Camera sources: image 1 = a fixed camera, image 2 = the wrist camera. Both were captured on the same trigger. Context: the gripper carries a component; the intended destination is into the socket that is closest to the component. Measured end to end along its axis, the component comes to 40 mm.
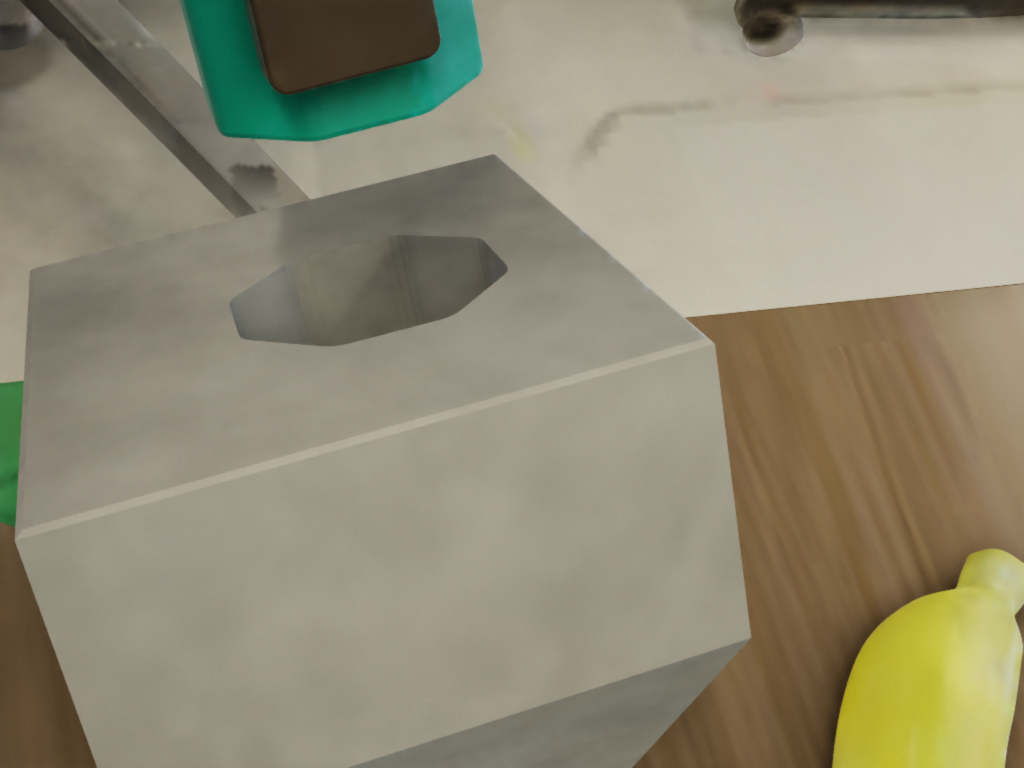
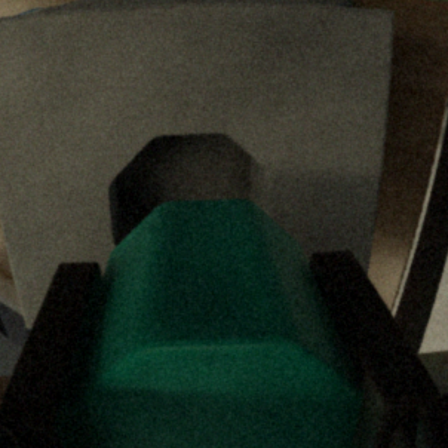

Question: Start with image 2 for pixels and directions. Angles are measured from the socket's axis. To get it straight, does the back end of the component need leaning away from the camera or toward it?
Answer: Away from the camera
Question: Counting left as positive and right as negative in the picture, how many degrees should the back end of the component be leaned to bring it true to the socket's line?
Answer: -5°
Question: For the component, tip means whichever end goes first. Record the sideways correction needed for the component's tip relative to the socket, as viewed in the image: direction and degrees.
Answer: Left, 5°
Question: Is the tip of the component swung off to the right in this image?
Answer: Yes.
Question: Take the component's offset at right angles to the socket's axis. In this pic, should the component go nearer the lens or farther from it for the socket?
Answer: Nearer
